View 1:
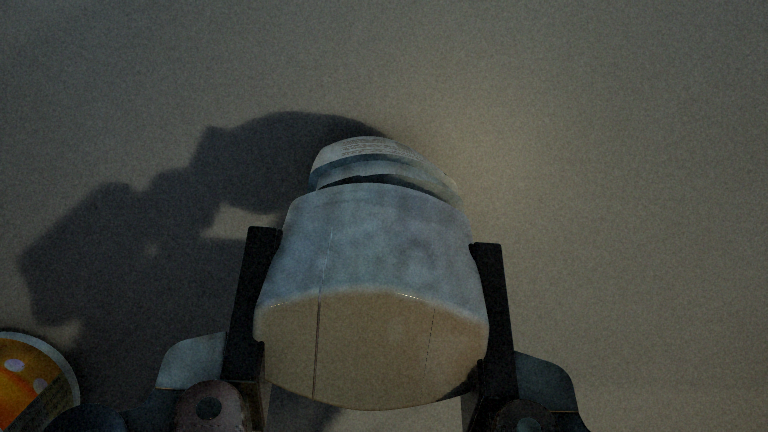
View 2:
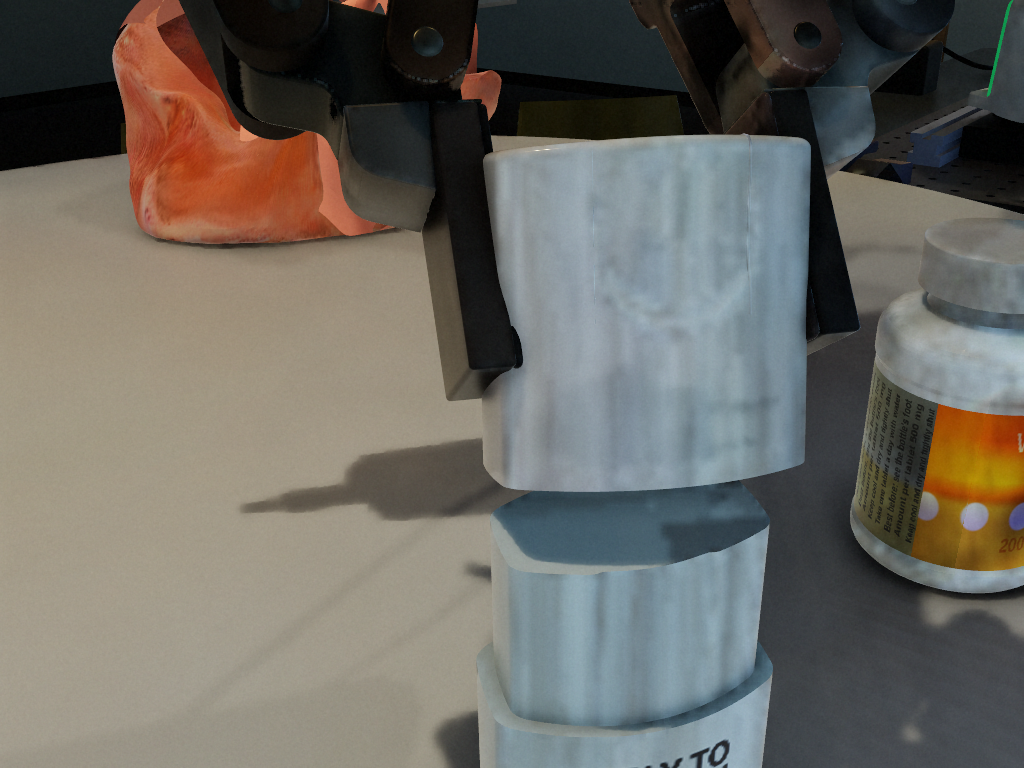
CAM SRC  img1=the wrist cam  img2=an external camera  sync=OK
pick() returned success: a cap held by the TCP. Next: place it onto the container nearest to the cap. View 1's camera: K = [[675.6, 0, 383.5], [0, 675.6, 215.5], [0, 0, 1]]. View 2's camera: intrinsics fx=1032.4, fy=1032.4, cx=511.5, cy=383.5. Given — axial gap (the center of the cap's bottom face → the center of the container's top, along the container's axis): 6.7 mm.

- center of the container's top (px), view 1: (388, 222)
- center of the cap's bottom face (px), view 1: (377, 238)
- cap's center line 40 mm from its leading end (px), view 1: (374, 336)
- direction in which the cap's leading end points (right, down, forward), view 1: [0.01, -0.45, 0.89]
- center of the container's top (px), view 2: (628, 515)
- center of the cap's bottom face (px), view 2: (641, 463)
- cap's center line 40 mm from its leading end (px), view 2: (635, 182)
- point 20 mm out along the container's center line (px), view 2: (632, 392)
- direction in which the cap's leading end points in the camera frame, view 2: [0.04, 0.98, 0.17]
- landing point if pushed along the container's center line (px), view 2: (640, 502)
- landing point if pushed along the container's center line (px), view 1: (376, 232)

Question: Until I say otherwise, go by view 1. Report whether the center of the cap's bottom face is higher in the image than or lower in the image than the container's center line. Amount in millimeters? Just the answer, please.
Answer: lower, 2.6 mm

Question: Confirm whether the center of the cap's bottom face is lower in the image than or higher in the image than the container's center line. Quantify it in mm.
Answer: lower, 2.6 mm

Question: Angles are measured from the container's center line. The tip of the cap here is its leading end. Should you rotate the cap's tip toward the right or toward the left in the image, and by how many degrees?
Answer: Toward the left, 4°

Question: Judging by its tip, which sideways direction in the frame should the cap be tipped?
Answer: Left

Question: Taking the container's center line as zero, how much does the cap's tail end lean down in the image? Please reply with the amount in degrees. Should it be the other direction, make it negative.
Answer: 16

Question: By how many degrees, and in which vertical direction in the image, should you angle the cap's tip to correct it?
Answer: 16° down

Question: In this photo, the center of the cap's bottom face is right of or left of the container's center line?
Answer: left

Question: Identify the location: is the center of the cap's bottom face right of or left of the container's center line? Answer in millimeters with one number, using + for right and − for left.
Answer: -3.1
